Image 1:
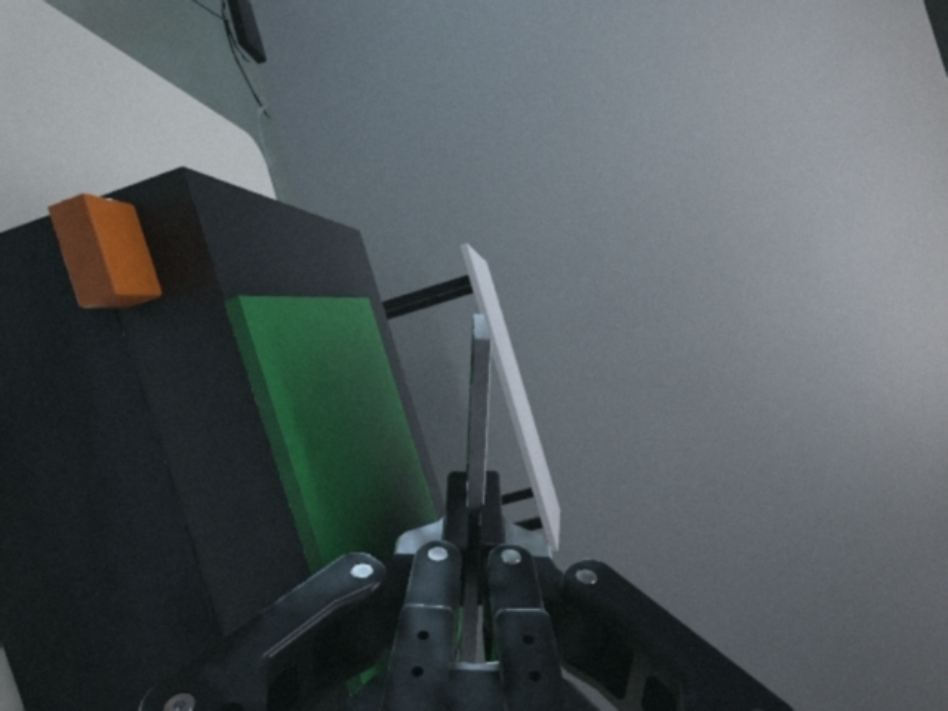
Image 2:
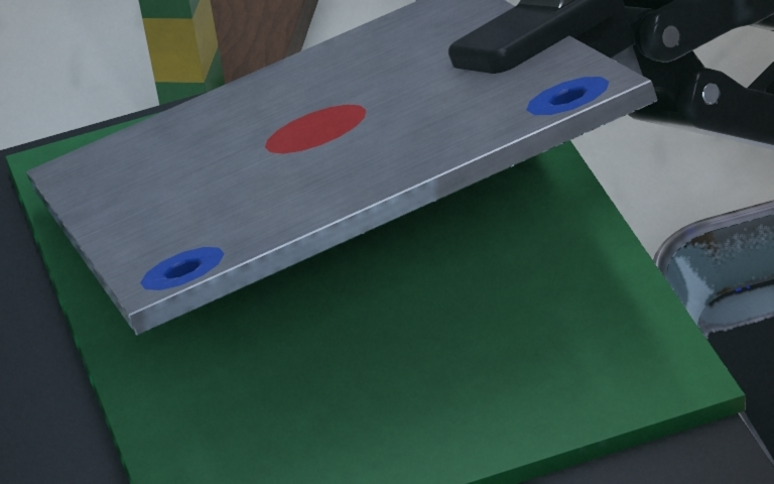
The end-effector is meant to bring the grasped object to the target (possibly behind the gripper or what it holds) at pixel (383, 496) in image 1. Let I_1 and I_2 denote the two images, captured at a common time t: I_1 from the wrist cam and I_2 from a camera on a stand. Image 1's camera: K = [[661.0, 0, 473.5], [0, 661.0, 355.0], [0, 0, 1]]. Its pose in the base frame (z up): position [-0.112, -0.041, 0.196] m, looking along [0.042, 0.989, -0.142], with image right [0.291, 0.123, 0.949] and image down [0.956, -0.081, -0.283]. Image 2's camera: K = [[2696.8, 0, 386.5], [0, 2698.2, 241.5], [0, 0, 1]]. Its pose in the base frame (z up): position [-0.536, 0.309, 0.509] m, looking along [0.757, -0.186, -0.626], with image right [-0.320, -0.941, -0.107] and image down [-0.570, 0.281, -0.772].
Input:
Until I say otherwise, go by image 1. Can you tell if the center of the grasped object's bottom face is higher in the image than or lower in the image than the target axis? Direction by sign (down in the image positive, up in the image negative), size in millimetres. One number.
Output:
3
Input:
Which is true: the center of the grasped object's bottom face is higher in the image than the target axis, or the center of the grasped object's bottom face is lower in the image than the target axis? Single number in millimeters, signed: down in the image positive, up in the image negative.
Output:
3
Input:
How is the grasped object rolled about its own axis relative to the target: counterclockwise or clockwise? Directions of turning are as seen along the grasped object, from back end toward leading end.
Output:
counterclockwise
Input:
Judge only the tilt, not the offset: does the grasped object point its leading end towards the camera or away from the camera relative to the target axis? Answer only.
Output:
towards
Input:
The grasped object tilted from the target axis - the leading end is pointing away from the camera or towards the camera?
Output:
towards
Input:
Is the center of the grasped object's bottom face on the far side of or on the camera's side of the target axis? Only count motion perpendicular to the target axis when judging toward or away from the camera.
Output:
far side
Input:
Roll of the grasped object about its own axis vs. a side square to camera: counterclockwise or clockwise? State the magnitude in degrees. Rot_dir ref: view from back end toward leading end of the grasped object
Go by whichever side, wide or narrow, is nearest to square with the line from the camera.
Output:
counterclockwise, 18°
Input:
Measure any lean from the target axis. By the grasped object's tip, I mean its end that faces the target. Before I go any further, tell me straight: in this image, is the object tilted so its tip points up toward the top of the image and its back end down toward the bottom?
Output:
Yes
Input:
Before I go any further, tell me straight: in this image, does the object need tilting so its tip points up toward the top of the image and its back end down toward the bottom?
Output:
No
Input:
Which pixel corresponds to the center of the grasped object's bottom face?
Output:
x=466, y=480
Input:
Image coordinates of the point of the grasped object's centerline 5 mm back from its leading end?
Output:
x=479, y=481
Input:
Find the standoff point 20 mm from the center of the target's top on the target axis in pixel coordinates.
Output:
x=431, y=483
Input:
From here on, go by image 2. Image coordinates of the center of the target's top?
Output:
x=346, y=265
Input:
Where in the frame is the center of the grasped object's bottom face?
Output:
x=322, y=148
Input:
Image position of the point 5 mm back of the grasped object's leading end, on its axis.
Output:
x=315, y=128
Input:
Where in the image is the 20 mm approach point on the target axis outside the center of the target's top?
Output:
x=336, y=198
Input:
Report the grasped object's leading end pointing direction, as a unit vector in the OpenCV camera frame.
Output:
[0.33, 0.87, 0.36]
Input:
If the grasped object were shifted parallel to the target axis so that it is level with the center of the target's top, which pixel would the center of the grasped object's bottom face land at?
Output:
x=340, y=260
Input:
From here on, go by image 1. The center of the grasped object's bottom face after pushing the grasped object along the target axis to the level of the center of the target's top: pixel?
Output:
x=385, y=502
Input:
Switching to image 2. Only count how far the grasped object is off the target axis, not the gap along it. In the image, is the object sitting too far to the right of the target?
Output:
No
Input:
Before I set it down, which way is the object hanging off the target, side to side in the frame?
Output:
Left
